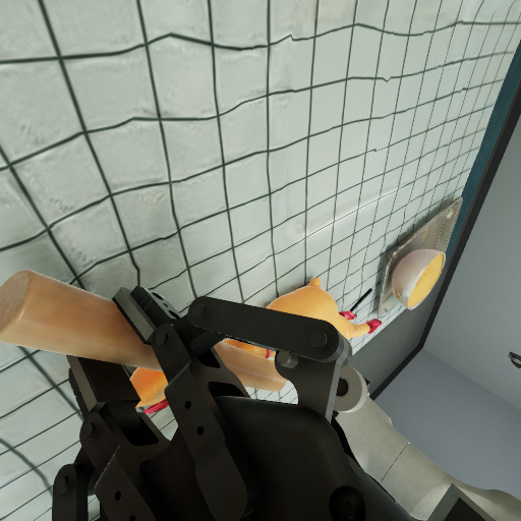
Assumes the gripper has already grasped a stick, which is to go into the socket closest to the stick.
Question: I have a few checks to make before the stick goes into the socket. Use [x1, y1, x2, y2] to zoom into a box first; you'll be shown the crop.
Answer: [160, 260, 380, 480]
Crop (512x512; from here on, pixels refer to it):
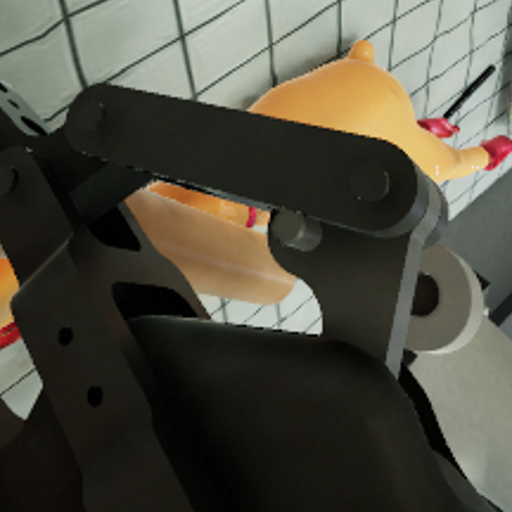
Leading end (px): (268, 271)
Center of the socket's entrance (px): (418, 293)
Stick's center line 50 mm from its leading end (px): (212, 255)
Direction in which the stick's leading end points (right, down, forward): [0.45, 0.42, 0.78]

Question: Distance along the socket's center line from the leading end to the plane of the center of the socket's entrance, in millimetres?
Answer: Hard to tell at this size: about 201 to 256 mm. A closer look would help.
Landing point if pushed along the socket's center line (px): (424, 313)
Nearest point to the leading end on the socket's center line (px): (262, 239)

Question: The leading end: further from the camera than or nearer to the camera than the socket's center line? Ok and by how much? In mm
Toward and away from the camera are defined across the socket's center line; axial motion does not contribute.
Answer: Nearer, 6.7 mm

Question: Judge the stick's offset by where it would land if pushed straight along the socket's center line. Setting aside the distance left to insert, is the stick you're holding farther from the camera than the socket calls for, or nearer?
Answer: Nearer

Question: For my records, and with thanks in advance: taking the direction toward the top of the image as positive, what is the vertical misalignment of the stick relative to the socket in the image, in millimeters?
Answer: -11.7 mm

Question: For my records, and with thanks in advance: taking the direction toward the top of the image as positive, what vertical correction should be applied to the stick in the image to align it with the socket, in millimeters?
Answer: +11.7 mm

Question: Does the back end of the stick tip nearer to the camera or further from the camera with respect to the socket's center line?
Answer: Nearer
